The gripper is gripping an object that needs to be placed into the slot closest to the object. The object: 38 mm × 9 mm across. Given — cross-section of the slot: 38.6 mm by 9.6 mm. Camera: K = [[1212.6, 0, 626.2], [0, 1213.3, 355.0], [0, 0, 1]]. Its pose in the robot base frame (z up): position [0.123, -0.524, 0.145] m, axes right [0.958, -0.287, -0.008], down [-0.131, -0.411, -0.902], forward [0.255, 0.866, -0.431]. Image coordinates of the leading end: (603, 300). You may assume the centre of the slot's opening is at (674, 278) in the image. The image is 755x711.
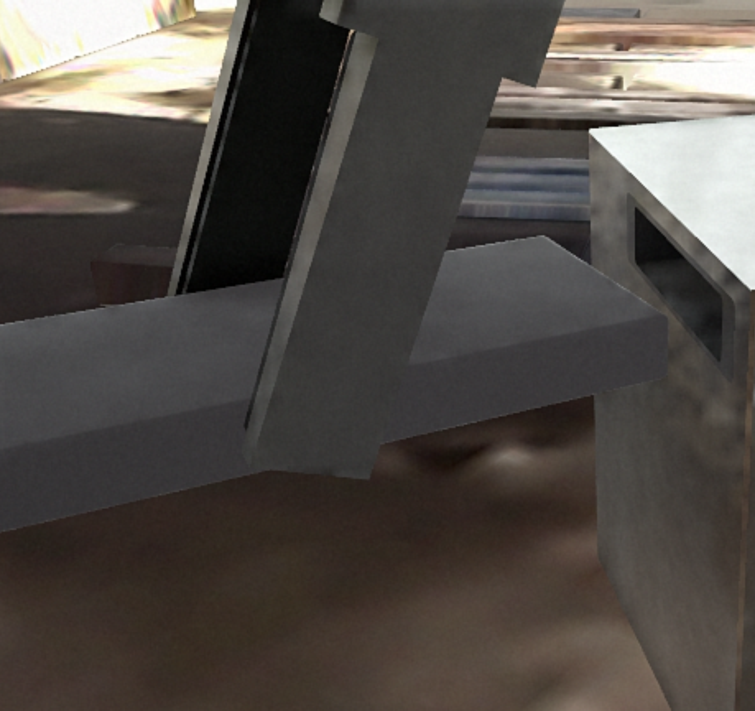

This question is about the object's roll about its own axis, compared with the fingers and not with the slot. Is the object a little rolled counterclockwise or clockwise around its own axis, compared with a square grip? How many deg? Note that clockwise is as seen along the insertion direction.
0 deg

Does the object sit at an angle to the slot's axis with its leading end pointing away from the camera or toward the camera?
away

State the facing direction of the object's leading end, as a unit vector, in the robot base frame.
[0.98, 0.21, -0.02]

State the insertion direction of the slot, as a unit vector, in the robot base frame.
[1.00, 0.00, 0.00]

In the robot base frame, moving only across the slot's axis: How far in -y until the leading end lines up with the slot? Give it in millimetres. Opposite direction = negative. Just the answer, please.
-1

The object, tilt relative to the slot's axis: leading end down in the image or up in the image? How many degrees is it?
up, 4 deg

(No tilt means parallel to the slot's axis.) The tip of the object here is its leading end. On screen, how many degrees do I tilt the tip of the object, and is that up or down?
4°, down

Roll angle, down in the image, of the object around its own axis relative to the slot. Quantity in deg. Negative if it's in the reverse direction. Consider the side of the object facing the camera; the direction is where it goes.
-1

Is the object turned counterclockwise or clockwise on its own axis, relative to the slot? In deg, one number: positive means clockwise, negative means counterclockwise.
-1

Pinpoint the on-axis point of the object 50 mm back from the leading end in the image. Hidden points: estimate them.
(243, 370)

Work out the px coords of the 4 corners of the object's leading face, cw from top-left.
(545, 233), (672, 315), (670, 379), (547, 288)

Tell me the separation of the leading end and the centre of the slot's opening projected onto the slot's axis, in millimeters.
11 mm

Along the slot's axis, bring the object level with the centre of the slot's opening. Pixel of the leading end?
(675, 291)

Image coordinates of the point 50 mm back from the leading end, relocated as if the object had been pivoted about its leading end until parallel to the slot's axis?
(235, 346)
